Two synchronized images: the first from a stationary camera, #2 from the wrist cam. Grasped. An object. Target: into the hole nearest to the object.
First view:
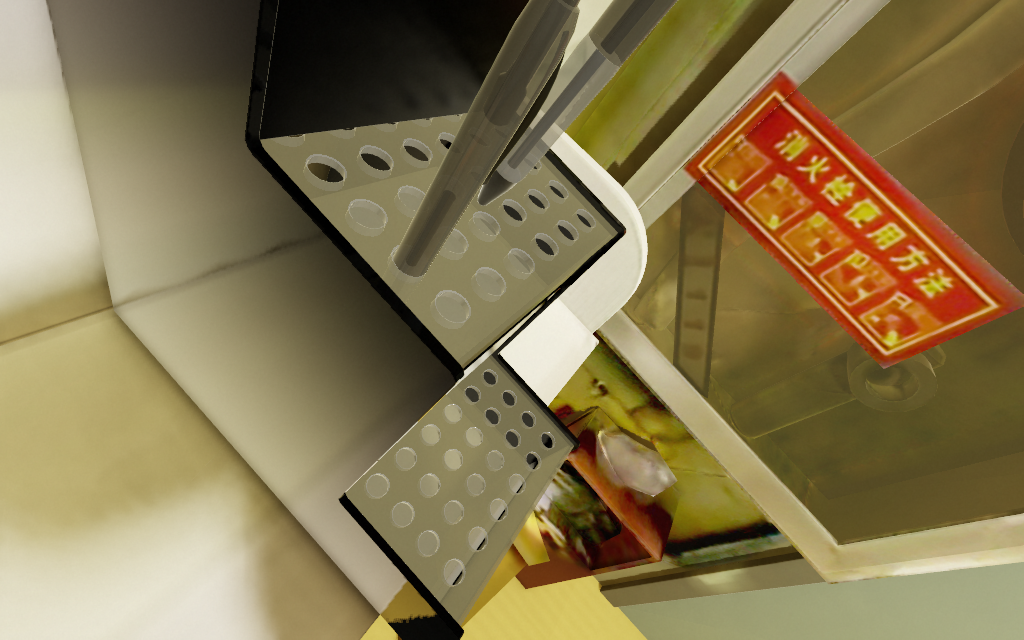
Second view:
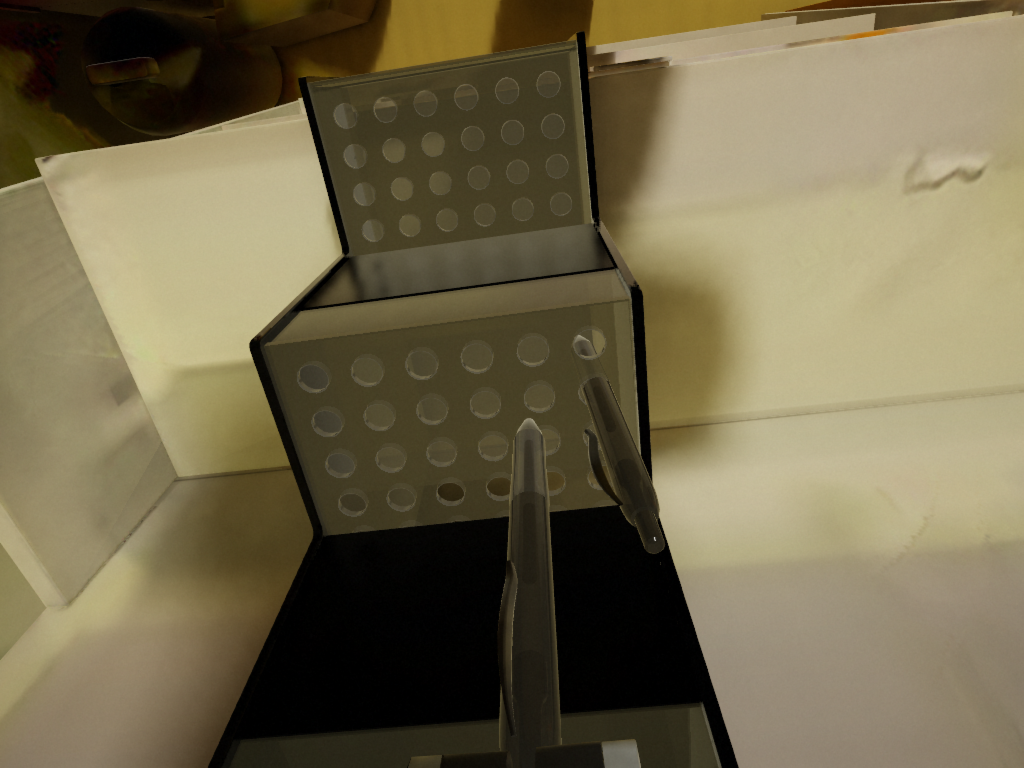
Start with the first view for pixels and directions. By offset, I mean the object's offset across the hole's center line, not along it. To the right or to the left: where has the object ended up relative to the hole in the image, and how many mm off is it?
To the right, 1.3 mm
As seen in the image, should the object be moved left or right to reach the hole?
Left
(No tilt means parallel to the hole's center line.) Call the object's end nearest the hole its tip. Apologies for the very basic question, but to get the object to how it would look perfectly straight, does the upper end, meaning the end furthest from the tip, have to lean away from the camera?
Yes
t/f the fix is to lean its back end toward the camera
false
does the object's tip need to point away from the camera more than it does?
no
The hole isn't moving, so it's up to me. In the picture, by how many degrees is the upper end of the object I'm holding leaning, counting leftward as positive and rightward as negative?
-5°
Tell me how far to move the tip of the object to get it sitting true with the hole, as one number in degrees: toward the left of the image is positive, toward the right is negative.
-5°
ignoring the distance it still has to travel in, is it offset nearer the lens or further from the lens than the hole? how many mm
further from the lens, 3.8 mm
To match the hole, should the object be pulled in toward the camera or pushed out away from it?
Pulled in
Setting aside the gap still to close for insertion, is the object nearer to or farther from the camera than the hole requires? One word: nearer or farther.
farther
